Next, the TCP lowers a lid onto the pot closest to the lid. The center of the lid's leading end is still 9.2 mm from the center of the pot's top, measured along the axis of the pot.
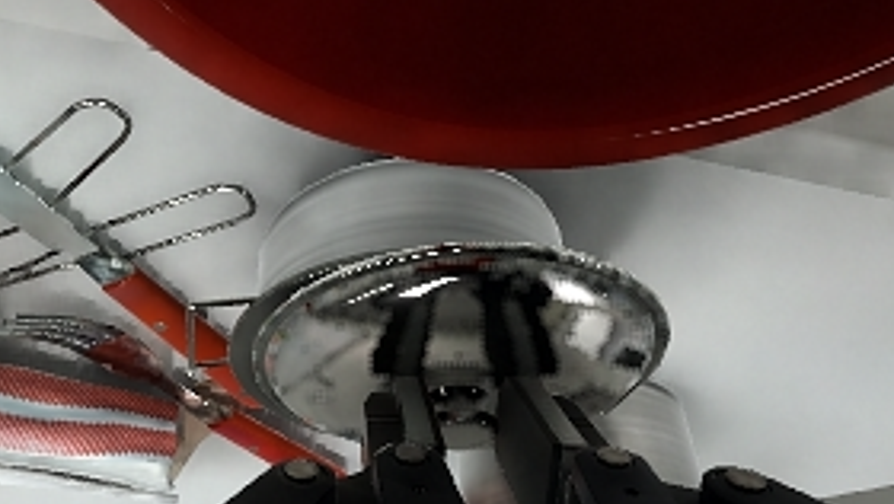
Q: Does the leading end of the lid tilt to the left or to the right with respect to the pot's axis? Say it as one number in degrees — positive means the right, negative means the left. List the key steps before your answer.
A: Leading end at [451, 361]
10 mm back along its center line: [455, 399]
If it were straight, that would be at [455, 399]
The difference has a component of 0.4 px to the right
At about 4.41 px/mm, that's 0.4 / 4.41 = 0.1 mm
Its rear end leans asin(0.1 / 10) = 1° that way, so its leading end points to the left
Final answer: -1

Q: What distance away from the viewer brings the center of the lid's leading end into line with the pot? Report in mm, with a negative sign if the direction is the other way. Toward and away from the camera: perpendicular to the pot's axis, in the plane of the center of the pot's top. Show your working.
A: Leading end at [451, 361], pot at [412, 369]
Gap along the axis ≈ 9.2 mm
Pushed straight on, it lands at [448, 329]
Its miss has a component of 37.8 px toward the viewer
Scale that way ≈ 1.97 px/mm
Offset = 37.8 / 1.97 = 19.2 mm
Final answer: 19.2

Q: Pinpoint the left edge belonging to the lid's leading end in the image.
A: [258, 374]

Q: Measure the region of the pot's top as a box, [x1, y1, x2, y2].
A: [228, 255, 609, 444]

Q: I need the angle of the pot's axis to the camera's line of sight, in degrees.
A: 61°
